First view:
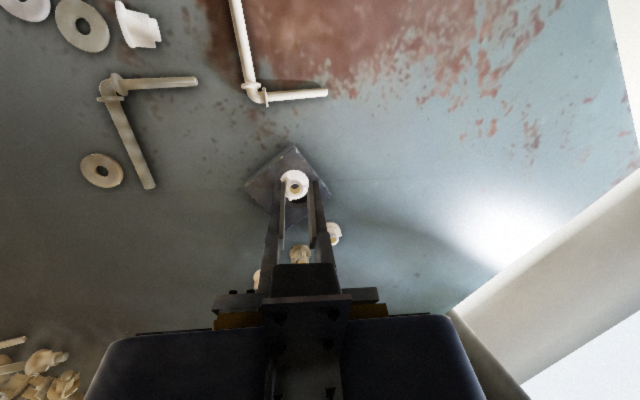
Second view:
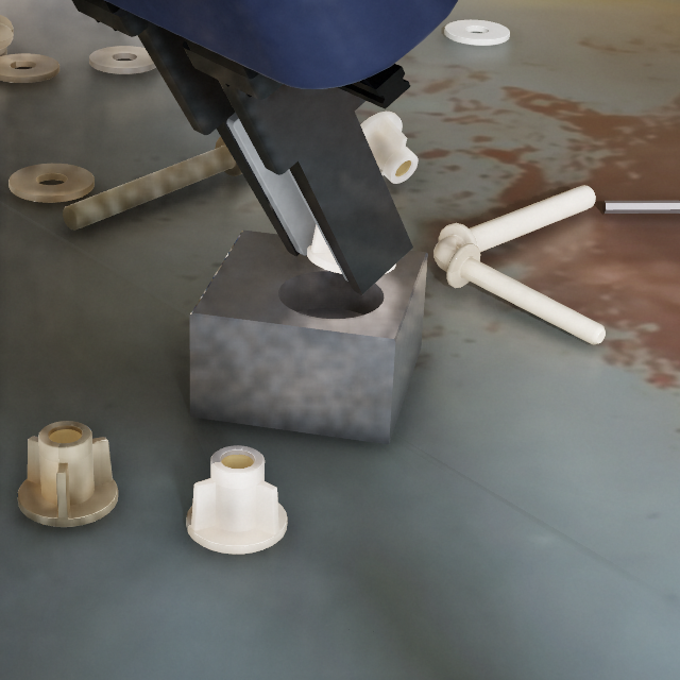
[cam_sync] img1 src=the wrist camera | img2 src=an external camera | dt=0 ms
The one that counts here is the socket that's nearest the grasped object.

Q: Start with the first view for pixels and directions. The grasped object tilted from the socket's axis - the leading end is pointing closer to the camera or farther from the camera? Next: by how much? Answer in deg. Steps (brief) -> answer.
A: If it were straight, the grasped object would be seen about 18° from end-on
It's seen about 11° from end-on
Its rear end leans 18 - 11 = 7° closer to the camera, so its leading end points farther from the camera
=> Farther, 7°

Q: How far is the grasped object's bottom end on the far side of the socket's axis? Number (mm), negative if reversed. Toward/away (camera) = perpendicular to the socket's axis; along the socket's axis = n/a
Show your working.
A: The first view: leading end at (294, 184), socket at (299, 193)
The second view: leading end at (351, 260), socket at (331, 294)
Let g be the gap along the axis, d the offset away from the first view's camera, and s the offset to the right in the first view
s ≈ -3.0 mm
In the first view it looks -8.1 mm out along the axis: 0.35 g + 0.93 d + 0.02 s = -8.1
In the second view it looks 9.3 mm out along the axis: 0.89 g - 0.34 d - 0.3 s = 9.3
Solving: g = 5.4 mm, d = -10.7 mm
=> -10.7
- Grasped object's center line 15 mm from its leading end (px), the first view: (294, 188)
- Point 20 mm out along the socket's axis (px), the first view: (301, 202)
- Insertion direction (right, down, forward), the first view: [-0.15, -0.38, 0.91]
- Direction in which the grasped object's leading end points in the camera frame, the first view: [-0.14, -0.25, 0.96]
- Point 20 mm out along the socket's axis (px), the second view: (334, 224)
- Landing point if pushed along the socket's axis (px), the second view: (350, 278)
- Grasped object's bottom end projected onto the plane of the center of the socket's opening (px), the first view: (294, 182)
